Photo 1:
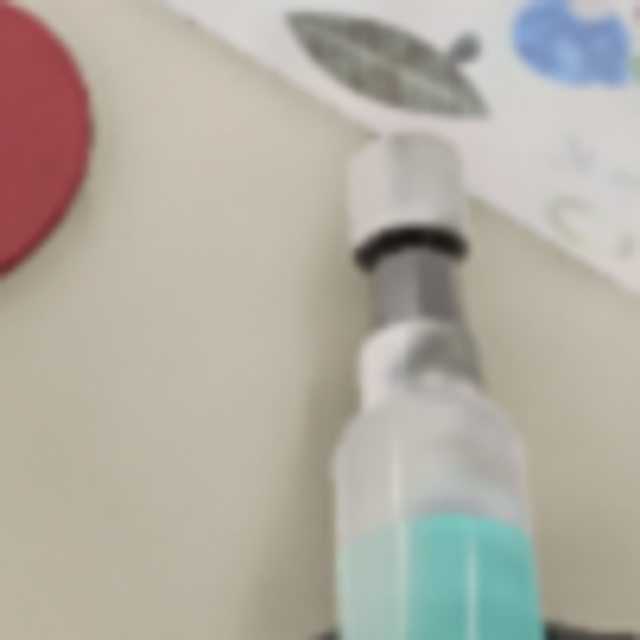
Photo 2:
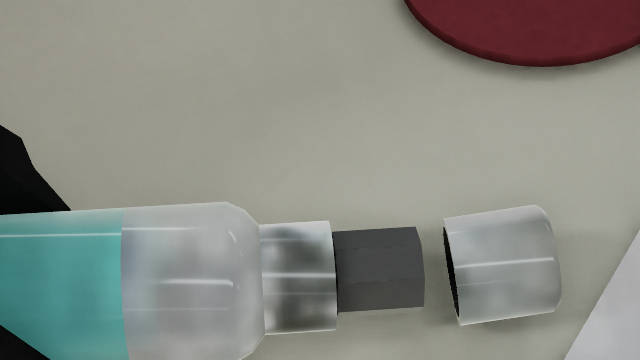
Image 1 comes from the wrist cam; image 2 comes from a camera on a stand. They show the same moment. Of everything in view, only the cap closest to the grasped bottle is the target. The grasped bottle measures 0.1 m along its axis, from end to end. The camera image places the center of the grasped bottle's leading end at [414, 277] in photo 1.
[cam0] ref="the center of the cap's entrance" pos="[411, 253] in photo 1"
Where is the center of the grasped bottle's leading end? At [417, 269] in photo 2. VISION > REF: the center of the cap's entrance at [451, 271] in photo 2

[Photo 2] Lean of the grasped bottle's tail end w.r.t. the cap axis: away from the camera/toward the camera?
toward
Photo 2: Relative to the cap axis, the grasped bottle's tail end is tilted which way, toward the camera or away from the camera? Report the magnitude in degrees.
toward, 7.1°
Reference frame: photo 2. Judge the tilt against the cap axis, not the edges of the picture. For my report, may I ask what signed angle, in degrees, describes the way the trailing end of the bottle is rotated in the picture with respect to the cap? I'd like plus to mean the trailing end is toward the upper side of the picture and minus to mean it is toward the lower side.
+4.8°
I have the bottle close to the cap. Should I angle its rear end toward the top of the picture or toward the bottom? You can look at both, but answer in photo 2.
Bottom
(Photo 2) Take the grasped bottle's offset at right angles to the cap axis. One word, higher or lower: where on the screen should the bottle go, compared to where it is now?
lower
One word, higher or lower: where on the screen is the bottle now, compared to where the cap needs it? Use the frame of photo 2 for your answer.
higher
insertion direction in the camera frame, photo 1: [-0.04, -0.95, 0.30]
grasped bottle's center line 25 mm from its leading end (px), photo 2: [308, 276]
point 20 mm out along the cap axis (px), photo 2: [365, 284]
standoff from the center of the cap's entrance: 7.7 mm
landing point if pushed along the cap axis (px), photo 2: [450, 264]
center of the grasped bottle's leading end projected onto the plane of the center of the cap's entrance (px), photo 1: [412, 245]
